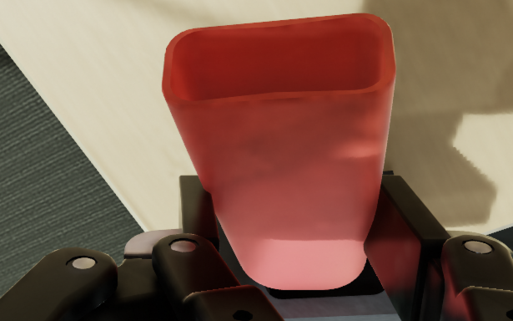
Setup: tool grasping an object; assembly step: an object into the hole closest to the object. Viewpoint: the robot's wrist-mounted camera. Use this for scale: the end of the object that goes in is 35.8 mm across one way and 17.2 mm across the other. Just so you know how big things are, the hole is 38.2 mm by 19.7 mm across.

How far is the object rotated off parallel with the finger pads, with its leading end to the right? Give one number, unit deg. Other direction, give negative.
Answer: +13
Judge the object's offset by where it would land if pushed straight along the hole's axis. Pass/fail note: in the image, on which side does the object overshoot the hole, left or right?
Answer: Left
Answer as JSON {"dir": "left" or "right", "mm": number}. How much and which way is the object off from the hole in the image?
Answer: {"dir": "left", "mm": 6}
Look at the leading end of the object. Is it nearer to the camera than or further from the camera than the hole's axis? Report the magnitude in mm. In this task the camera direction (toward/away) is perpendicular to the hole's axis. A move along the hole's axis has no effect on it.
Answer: 0 mm
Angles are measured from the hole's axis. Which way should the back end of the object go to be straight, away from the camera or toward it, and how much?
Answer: Away from the camera, 4 degrees.
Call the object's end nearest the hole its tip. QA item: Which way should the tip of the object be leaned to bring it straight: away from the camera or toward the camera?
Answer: The tip should be leaned 4° toward the camera.
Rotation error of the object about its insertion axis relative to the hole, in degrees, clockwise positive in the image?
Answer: +2
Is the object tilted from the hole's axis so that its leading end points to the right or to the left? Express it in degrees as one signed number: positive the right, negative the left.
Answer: -1
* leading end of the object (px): [304, 269]
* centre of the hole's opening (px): [324, 267]
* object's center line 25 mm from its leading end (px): [299, 236]
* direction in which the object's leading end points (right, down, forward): [0.22, 0.50, 0.84]
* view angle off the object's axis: 22°
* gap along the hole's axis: 1 mm
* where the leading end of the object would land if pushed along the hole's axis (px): [304, 270]
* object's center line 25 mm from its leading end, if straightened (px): [297, 231]
